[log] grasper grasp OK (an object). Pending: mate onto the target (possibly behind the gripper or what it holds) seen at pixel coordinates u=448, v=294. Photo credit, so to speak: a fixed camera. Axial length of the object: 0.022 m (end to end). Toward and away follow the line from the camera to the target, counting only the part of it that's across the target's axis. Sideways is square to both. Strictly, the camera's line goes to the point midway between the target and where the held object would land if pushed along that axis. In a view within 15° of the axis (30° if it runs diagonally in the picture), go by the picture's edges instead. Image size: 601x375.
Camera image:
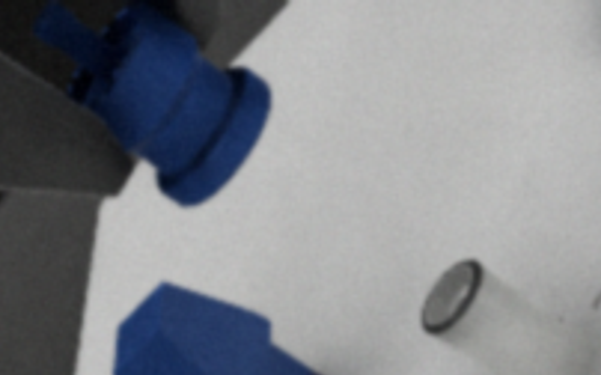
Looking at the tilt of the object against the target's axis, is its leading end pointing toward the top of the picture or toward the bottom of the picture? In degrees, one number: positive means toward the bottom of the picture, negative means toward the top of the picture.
0
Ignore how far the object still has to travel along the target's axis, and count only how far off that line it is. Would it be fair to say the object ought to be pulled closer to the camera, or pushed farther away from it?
pulled
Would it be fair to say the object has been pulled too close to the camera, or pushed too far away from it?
pushed
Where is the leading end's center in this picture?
[226, 146]
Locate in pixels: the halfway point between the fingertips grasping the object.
[140, 106]
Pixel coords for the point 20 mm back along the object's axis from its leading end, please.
[61, 28]
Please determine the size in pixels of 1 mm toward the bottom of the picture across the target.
10.4
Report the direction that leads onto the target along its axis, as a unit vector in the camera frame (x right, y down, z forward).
[0.80, 0.47, 0.39]
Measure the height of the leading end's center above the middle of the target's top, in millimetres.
25.0 mm
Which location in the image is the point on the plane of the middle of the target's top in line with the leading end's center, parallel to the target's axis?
[418, 281]
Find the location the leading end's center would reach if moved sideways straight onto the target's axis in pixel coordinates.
[251, 156]
